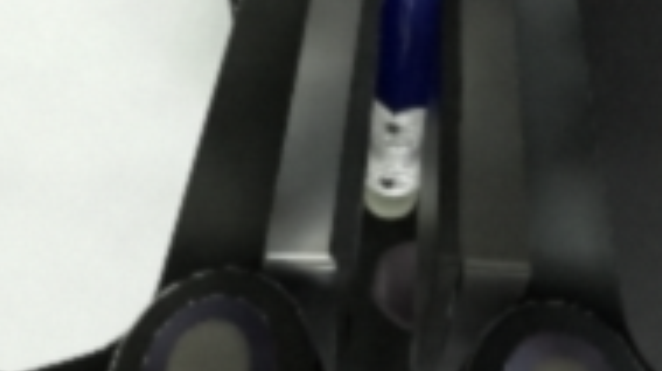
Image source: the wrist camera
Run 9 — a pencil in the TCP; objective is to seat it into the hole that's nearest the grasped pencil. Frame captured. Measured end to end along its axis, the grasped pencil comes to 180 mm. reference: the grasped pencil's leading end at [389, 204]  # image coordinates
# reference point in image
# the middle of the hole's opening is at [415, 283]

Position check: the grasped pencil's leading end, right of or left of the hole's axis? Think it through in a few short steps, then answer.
Leading end at [389, 204], hole at [415, 283]
Gap along the axis ≈ 8.9 mm
Pushed straight in, it lands at [386, 250]
Its miss has a component of 31.9 px left
Scale that way ≈ 8.79 px/mm
Offset = 31.9 / 8.79 = 3.6 mm
Answer: left

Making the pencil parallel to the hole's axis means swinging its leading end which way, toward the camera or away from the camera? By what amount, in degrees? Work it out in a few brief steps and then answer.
Leading end at [389, 204]
20 mm back along its center line: [403, 66]
If it were straight, that would be at [396, 81]
The difference has a component of 16.4 px away from the camera
At about 8.21 px/mm, that's 16.4 / 8.21 = 2.0 mm
Its tail end leans asin(2.0 / 20) = 6° that way, so its leading end points toward the camera
Answer: 6 degrees away

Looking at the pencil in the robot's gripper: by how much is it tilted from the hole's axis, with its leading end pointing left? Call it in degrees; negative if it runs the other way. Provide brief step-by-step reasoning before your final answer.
Leading end at [389, 204]
20 mm back along its center line: [403, 66]
If it were straight, that would be at [396, 81]
The difference has a component of 5.1 px right
At about 10.05 px/mm, that's 5.1 / 10.05 = 0.5 mm
Its tail end leans asin(0.5 / 20) = 1° that way, so its leading end points left
Answer: 1

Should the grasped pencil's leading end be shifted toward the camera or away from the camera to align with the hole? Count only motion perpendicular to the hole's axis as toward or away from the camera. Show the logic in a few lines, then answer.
Leading end at [389, 204], hole at [415, 283]
Gap along the axis ≈ 8.9 mm
Pushed straight in, it lands at [386, 250]
Its miss has a component of 29.8 px away from the camera
Scale that way ≈ 8.92 px/mm
Offset = 29.8 / 8.92 = 3.3 mm
Answer: toward
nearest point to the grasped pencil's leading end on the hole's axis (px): [420, 237]
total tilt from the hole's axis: 6 degrees
